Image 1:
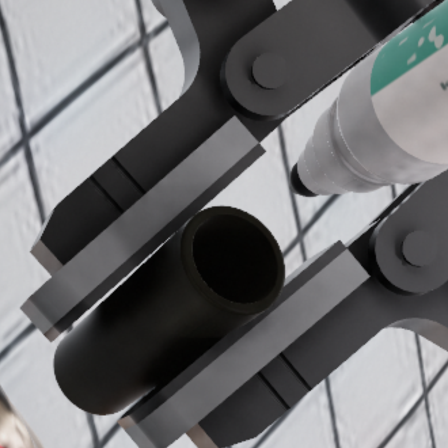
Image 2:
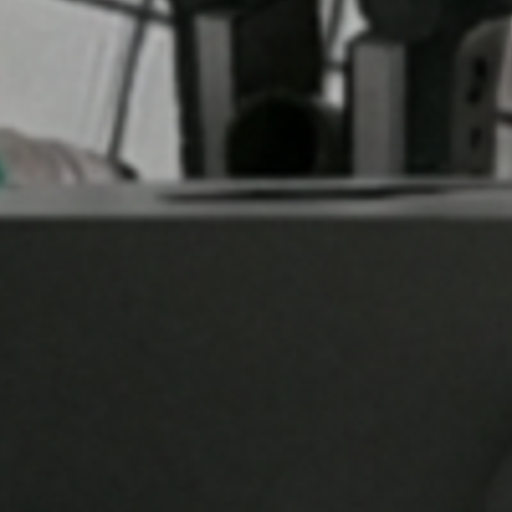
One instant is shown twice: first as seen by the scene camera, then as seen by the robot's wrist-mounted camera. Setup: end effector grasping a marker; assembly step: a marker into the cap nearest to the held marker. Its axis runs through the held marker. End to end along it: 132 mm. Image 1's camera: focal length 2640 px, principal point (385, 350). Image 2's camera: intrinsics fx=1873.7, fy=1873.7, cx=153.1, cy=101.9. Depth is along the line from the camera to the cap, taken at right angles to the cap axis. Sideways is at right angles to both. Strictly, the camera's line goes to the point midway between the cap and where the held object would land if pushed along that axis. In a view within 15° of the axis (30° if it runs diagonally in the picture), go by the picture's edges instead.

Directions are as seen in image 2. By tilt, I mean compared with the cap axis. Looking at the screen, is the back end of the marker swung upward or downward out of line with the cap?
downward

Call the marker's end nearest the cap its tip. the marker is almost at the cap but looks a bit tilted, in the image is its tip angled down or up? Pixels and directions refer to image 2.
its tip is angled up.

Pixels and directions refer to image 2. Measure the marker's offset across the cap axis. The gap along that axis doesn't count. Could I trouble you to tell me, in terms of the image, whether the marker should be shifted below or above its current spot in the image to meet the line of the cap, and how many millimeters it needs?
Above, 6.9 mm

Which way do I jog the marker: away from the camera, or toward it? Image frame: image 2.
toward

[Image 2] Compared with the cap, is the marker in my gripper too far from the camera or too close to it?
It's too far from the camera.
